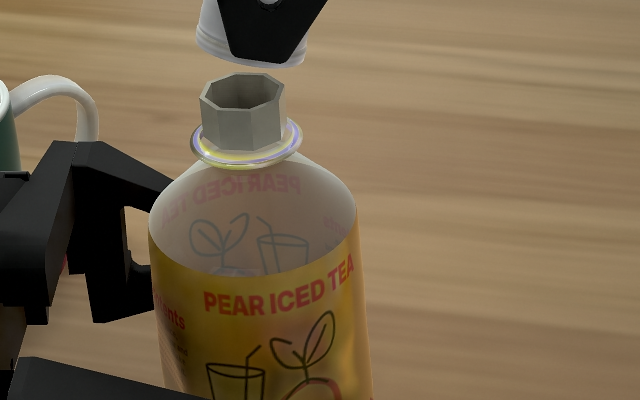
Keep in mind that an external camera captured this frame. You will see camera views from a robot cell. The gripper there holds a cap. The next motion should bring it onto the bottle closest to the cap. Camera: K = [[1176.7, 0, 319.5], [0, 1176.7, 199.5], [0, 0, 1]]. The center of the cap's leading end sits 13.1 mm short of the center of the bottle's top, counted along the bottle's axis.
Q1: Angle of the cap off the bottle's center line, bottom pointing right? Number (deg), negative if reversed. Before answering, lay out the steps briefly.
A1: Bottom at [250, 48]
10 mm back along its center line: [256, 13]
If it were straight, that would be at [247, 14]
The difference has a component of 9.1 px right
At about 3.75 px/mm, that's 9.1 / 3.75 = 2.4 mm
Its tail end leans asin(2.4 / 10) = 14° that way, so its bottom points left
Answer: -14
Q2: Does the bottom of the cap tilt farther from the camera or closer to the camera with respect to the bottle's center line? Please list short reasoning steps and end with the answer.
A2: Bottom at [250, 48]
10 mm back along its center line: [256, 13]
If it were straight, that would be at [247, 14]
The difference has a component of 2.0 px farther from the camera
At about 1.57 px/mm, that's 2.0 / 1.57 = 1.3 mm
Its tail end leans asin(1.3 / 10) = 7° that way, so its bottom points closer to the camera
Answer: Closer
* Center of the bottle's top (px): [242, 91]
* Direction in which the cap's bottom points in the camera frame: [-0.19, 0.89, 0.41]
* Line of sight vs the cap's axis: 72°
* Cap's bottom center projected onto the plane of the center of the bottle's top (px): [253, 91]
